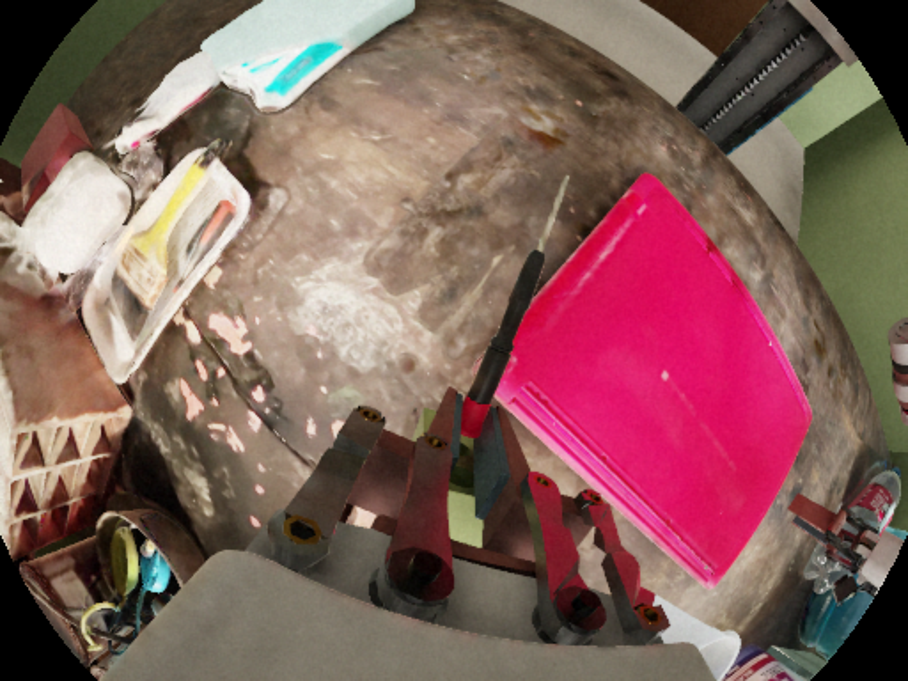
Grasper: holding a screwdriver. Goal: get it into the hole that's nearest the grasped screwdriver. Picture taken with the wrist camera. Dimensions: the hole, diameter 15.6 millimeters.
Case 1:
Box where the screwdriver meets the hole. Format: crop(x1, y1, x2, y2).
crop(400, 330, 610, 540)
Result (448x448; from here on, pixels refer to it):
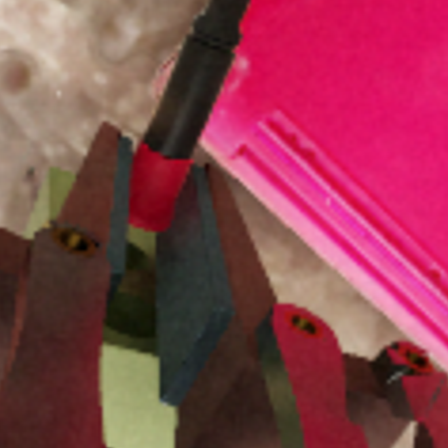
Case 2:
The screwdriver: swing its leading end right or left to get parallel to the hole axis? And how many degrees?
1° right
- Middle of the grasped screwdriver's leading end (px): [137, 215]
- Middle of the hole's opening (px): [115, 250]
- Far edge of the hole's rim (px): [120, 237]
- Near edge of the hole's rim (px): [109, 264]
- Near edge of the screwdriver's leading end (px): [133, 227]
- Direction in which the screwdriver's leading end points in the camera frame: [-0.37, 0.92, 0.12]
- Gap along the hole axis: 11 mm
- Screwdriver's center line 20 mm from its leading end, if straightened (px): [172, 130]
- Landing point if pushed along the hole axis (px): [119, 258]
